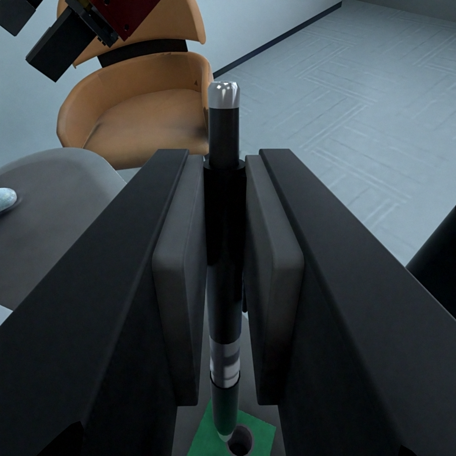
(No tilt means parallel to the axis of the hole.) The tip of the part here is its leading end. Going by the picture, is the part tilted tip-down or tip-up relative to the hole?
tip-down
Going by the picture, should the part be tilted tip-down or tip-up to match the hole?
tip-up
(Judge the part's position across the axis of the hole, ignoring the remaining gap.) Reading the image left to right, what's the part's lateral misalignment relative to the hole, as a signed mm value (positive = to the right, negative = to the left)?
-7 mm
